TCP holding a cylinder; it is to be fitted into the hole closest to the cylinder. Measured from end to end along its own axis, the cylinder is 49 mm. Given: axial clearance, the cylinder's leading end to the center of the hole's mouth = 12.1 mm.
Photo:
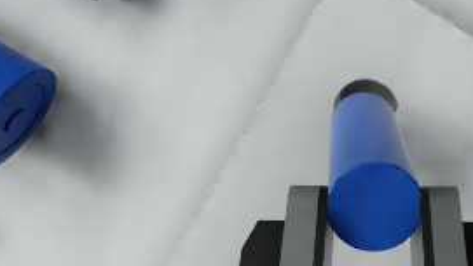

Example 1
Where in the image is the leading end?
(363, 123)

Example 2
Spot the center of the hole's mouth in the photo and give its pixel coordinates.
(366, 110)

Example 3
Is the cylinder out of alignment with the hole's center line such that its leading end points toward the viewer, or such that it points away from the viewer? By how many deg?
away, 1.8°

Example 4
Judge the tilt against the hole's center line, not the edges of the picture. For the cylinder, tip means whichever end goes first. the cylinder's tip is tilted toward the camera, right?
no

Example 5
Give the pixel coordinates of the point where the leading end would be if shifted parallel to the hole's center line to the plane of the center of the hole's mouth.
(366, 110)

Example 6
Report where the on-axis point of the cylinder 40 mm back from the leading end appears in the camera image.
(372, 187)

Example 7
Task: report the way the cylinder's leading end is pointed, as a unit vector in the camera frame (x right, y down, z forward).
[-0.07, -0.25, 0.96]
